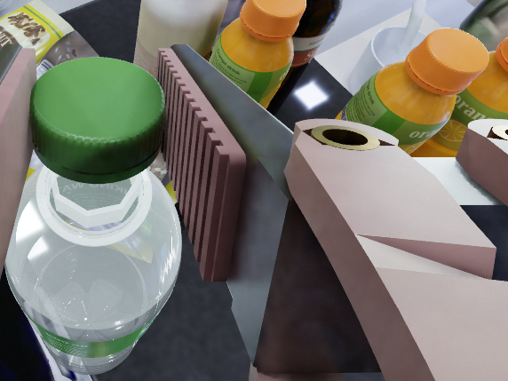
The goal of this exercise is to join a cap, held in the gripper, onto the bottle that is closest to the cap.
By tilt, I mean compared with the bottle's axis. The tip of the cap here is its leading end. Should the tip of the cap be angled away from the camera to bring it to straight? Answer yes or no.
yes
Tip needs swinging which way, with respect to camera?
Away from the camera.
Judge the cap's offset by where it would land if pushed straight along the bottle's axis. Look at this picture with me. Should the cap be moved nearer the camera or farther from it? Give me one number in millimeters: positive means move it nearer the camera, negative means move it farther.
+2 mm
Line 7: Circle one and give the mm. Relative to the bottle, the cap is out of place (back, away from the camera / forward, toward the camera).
Back, away from the camera, 2 mm
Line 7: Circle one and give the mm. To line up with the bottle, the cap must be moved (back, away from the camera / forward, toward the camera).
Forward, toward the camera, 2 mm
